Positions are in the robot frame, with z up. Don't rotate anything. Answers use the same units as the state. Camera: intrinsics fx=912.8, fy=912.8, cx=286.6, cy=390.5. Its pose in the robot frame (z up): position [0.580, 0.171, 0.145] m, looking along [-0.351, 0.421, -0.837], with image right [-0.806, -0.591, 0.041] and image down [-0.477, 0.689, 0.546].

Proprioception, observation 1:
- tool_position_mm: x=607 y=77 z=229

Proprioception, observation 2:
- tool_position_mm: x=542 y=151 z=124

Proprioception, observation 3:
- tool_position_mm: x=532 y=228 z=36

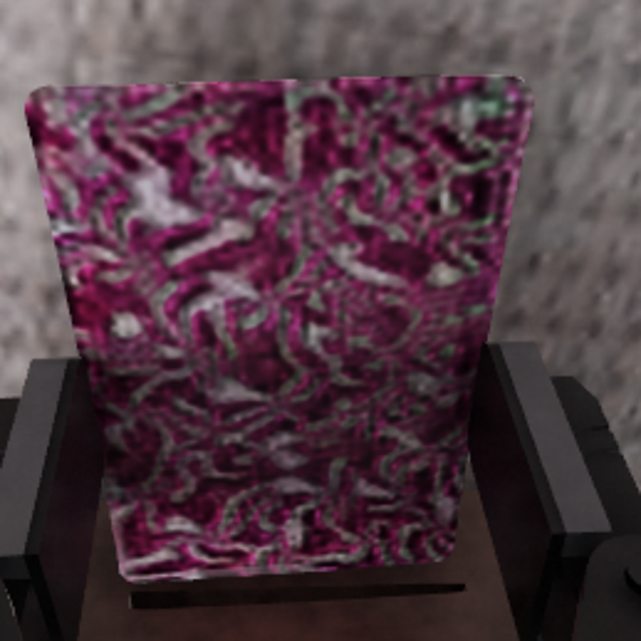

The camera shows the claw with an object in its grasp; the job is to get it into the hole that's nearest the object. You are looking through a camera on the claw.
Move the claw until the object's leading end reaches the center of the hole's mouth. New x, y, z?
x=527 y=231 z=36

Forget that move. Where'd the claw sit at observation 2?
x=542 y=151 z=124
